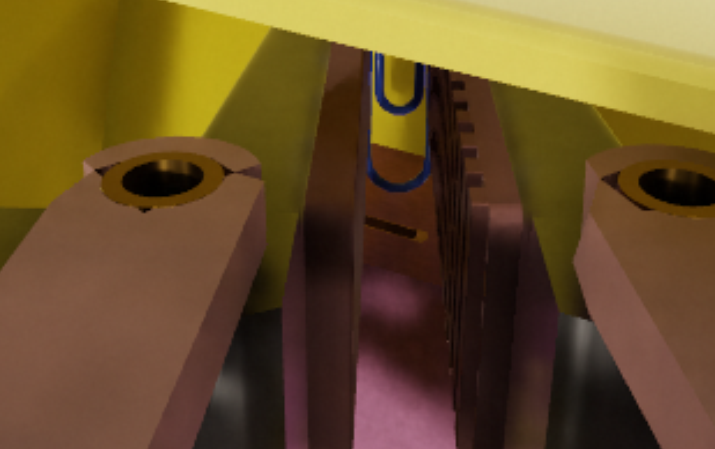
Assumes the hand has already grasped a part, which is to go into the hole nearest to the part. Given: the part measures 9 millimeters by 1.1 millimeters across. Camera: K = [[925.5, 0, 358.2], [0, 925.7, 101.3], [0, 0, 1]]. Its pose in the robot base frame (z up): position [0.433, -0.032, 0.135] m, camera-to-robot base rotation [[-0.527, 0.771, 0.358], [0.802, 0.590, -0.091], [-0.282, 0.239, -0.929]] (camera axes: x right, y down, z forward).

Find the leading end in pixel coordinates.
x=397, y=192
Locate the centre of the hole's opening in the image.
x=376, y=223
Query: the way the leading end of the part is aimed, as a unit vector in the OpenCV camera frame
[-0.01, 0.99, 0.10]
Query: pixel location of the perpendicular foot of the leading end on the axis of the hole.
x=383, y=189
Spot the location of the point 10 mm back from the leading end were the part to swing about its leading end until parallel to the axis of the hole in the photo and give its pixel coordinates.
x=413, y=115
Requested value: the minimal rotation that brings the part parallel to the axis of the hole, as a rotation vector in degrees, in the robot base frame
[-3, 8, -12]
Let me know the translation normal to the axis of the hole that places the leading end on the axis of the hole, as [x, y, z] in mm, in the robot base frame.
[0.7, -1.6, 0.1]
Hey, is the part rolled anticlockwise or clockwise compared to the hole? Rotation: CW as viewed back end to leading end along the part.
anticlockwise
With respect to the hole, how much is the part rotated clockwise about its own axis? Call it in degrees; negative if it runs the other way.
-11
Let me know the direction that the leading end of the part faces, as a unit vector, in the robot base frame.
[0.81, 0.57, 0.15]
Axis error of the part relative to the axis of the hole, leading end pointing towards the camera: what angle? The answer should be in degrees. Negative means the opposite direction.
11
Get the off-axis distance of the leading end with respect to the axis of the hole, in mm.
1.8
